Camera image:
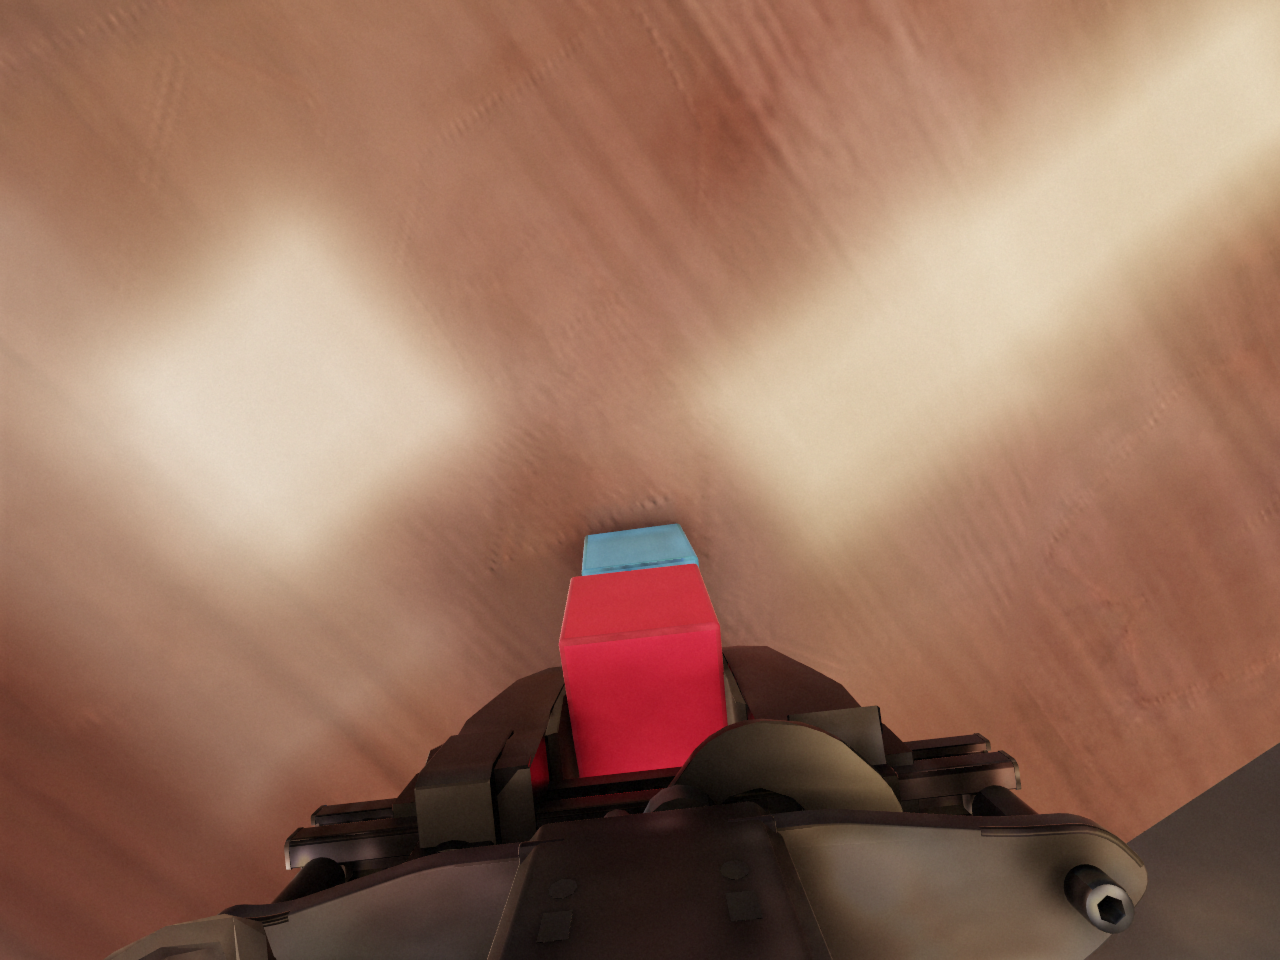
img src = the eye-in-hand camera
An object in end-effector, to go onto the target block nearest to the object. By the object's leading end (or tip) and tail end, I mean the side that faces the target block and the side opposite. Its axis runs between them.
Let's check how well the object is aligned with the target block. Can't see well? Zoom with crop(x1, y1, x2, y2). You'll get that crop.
crop(430, 460, 840, 870)
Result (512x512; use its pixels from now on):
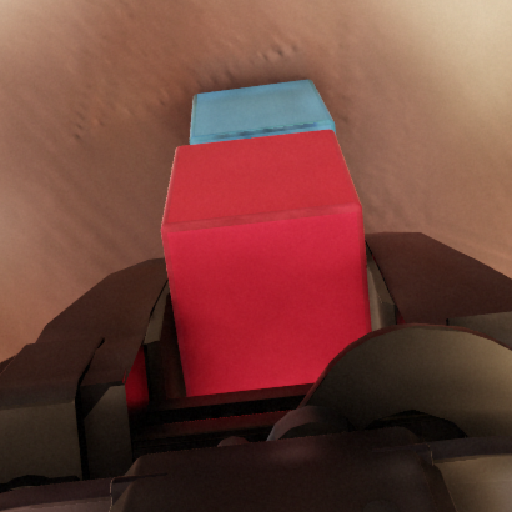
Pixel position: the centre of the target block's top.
[280, 265]
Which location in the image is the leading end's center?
[272, 287]
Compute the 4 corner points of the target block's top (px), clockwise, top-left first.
[186, 138], [335, 116], [364, 379], [229, 400]
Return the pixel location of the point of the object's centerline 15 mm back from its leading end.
[276, 340]
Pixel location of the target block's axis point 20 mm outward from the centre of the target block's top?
[290, 325]
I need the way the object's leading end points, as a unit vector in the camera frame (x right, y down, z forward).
[-0.03, -0.24, 0.97]
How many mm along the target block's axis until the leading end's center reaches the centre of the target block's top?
13.4 mm
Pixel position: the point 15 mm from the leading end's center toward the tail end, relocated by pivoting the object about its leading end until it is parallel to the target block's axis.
[279, 339]
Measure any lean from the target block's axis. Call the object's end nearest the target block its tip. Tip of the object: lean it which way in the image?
Left
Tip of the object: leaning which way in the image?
Right
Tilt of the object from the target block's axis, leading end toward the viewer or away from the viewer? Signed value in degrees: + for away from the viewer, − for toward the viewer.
0
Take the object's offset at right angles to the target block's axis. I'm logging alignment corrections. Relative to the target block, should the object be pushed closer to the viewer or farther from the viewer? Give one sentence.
It should be pushed farther from the viewer.
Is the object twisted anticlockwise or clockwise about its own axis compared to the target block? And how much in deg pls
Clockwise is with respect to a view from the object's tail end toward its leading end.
1° clockwise
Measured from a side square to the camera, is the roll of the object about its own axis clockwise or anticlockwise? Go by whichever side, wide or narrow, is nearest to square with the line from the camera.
anticlockwise
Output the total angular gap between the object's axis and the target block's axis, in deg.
2
